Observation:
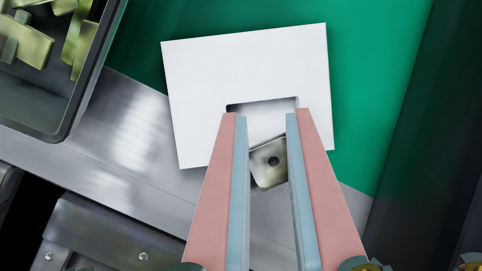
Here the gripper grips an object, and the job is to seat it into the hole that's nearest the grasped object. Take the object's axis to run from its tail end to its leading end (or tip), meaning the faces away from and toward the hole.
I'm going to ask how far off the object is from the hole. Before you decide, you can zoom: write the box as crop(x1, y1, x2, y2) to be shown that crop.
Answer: crop(160, 60, 330, 230)
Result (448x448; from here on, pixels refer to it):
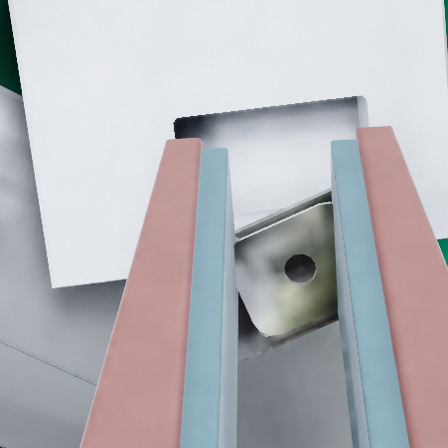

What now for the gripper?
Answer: Swing the object's tail end 7 degrees right and 7 degrees down in the image, pivoting on its leading end. Twist it 18 degrees clockwise, as seen from its tail end. Shift the object 1.0 cm up in the image. Then guide it straight in.

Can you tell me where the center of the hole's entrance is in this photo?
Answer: (275, 164)

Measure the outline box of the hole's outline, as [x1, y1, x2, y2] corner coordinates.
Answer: [172, 94, 376, 232]

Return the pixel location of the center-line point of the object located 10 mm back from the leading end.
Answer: (297, 279)

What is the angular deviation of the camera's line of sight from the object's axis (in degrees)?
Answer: 9

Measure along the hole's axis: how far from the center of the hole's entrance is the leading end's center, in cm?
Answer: Unclear when looking along the axis: about 1.8 to 3.5 cm. A side view would help.

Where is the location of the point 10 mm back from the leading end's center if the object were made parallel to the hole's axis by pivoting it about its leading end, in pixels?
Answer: (306, 289)

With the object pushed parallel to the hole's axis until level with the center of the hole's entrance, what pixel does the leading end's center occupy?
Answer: (276, 227)
